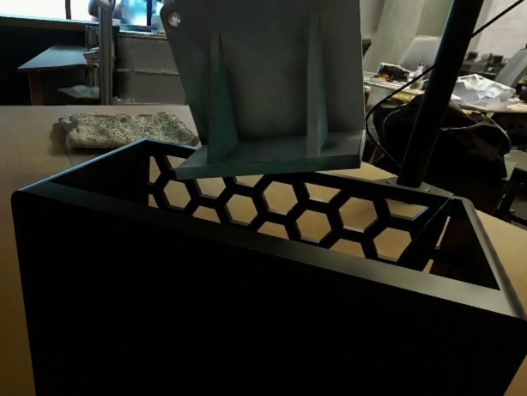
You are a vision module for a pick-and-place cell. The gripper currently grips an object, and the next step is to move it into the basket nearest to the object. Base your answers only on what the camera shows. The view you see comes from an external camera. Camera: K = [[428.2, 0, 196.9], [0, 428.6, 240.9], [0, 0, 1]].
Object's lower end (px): (271, 159)
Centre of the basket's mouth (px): (266, 191)
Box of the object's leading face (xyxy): [177, 138, 366, 180]
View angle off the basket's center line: 70°
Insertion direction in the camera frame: [-0.08, 0.89, 0.46]
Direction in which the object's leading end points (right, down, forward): [0.20, 0.87, 0.44]
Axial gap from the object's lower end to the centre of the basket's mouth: 10.5 mm
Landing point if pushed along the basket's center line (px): (266, 190)
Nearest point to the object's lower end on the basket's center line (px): (271, 160)
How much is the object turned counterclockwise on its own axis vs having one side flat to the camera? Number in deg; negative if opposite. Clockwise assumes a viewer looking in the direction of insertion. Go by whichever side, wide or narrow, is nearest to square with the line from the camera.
-15
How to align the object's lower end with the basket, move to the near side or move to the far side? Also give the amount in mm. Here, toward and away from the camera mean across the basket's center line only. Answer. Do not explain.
Near side, 0.9 mm
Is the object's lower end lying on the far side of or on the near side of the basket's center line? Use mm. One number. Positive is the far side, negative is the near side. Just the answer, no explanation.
0.9
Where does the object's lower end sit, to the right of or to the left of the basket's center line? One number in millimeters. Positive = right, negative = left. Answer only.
0.0
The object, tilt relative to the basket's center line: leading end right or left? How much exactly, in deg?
Right, 16°
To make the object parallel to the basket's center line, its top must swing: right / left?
Right
